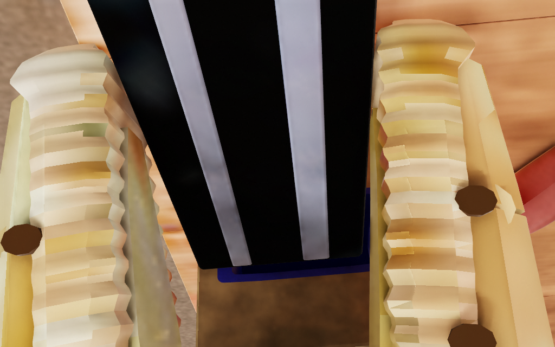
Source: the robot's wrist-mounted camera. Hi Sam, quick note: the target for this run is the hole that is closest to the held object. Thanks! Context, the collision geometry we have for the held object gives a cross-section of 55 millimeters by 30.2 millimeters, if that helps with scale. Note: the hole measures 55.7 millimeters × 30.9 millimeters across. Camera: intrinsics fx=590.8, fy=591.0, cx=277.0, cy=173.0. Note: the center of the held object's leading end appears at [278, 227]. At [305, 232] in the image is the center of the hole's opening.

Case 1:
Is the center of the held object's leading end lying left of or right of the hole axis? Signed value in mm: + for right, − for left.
-9.4

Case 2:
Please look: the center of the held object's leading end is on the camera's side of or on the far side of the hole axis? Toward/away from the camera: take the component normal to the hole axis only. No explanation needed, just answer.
camera's side

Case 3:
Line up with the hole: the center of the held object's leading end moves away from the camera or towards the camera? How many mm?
away, 6.5 mm

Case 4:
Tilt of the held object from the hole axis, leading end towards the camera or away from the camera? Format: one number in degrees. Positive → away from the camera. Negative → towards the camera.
+1
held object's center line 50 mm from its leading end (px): [263, 134]
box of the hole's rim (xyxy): [230, 193, 386, 276]
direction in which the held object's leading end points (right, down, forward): [0.09, 0.59, 0.80]
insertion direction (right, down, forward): [0.06, 0.61, 0.79]
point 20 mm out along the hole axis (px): [303, 202]
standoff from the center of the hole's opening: 15.7 mm
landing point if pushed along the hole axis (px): [281, 249]
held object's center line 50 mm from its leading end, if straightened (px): [267, 131]
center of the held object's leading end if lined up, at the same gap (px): [303, 209]
